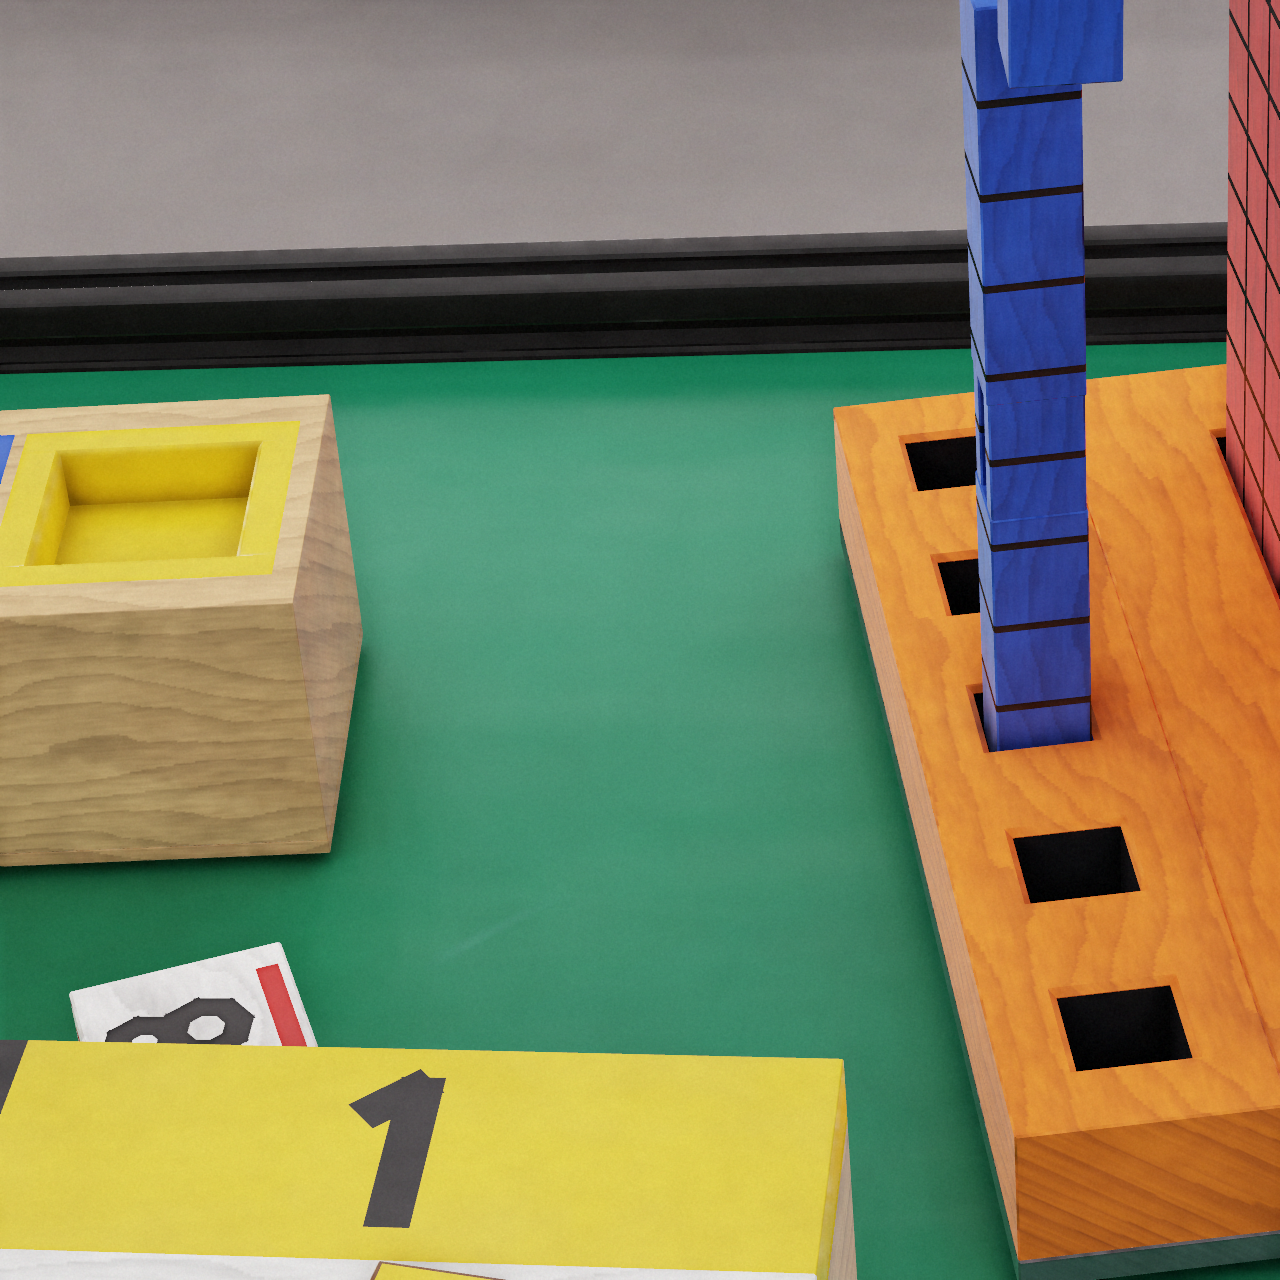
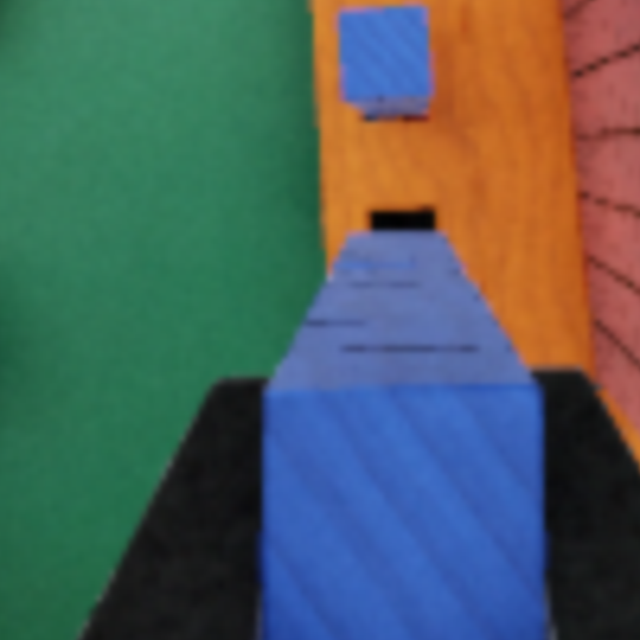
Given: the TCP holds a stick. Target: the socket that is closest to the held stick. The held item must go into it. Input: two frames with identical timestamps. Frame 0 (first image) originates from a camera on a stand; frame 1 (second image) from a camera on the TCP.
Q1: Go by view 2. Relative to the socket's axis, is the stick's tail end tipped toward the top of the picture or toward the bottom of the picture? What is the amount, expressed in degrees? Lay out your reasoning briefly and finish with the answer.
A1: Leading end at (396, 281)
50 mm back along its center line: (397, 322)
If it were straight, that would be at (390, 324)
The difference has a component of 2.3 px toward the top of the picture
At about 9.48 px/mm, that's 2.3 / 9.48 = 0.2 mm
Its tail end leans asin(0.2 / 50) = 0° that way
Answer: 0°
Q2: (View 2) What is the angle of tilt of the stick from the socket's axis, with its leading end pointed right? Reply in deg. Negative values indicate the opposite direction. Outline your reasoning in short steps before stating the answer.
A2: Leading end at (396, 281)
50 mm back along its center line: (397, 322)
If it were straight, that would be at (390, 324)
The difference has a component of 7.2 px right
At about 8.95 px/mm, that's 7.2 / 8.95 = 0.8 mm
Its tail end leans asin(0.8 / 50) = 1° that way, so its leading end points left
Answer: -1
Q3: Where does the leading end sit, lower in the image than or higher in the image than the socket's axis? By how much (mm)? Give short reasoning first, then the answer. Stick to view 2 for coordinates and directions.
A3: Leading end at (396, 281), socket at (403, 243)
Gap along the axis ≈ 122.8 mm
Pushed straight in, it lands at (403, 231)
Its miss has a component of 12.6 px toward the top of the picture
Scale that way ≈ 4.51 px/mm
Offset = 12.6 / 4.51 = 2.8 mm
Answer: Higher, 2.8 mm
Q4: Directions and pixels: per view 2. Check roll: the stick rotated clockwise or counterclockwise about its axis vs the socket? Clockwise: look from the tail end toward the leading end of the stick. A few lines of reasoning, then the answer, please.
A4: Across its leading end, its midline runs from (348, 282) to (444, 280)
Matched to the socket, that would run from (348, 285) to (443, 277)
So it's rolled about 4° clockwise
Answer: Clockwise
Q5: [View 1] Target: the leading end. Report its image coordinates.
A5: (1059, 60)
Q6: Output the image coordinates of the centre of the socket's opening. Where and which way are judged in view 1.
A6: (1076, 859)
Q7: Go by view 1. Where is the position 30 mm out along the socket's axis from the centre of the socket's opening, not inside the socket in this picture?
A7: (1072, 684)
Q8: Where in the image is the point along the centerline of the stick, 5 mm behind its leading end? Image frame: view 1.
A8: (1059, 24)
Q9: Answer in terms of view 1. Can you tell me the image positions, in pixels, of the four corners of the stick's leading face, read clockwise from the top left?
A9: (997, 39), (1109, 32), (1123, 82), (1008, 89)
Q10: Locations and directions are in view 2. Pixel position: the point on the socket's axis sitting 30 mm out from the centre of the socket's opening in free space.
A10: (401, 253)
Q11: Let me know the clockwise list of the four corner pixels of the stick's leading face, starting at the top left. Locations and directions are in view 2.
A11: (348, 232), (443, 231), (444, 331), (348, 333)
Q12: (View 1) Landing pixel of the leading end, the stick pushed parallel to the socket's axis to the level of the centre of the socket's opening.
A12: (1074, 847)
